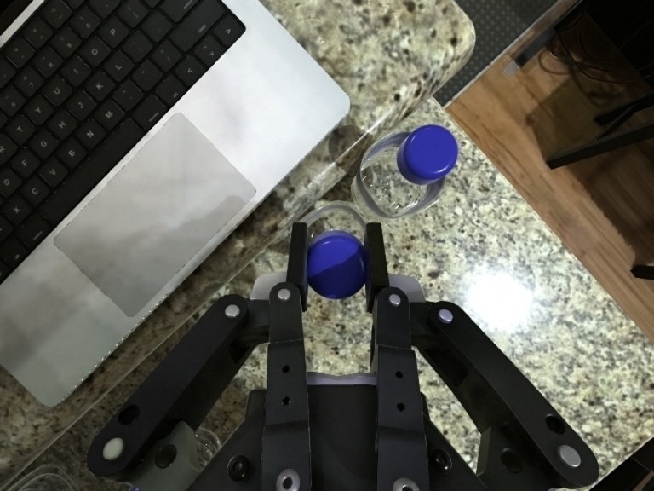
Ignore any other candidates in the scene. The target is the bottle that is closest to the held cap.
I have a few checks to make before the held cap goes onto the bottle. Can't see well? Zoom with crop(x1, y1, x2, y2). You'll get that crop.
crop(270, 180, 390, 300)
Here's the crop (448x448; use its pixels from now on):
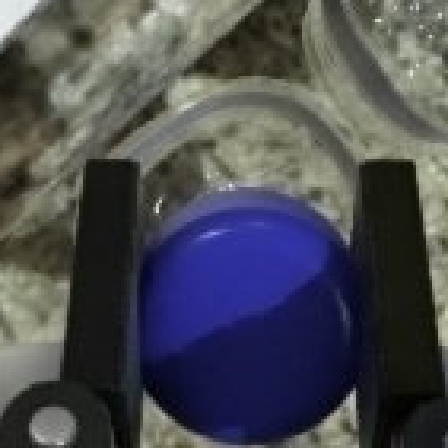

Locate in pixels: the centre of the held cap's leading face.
[247, 299]

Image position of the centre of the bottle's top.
[247, 261]

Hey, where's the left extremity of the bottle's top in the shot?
[165, 261]

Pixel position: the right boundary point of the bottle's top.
[329, 261]

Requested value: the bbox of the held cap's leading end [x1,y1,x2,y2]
[134, 187, 360, 408]

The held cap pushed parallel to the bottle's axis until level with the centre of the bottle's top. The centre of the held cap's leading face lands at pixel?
[245, 287]

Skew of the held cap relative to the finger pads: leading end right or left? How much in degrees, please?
0°

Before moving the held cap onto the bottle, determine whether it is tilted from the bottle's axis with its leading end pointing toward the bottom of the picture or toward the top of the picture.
up

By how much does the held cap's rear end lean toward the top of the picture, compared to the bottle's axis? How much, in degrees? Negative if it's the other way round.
-8

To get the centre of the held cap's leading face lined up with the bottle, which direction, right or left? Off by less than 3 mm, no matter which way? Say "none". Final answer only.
none

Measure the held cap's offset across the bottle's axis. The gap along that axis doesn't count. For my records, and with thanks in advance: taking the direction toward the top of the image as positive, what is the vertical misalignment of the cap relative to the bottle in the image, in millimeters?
-4 mm
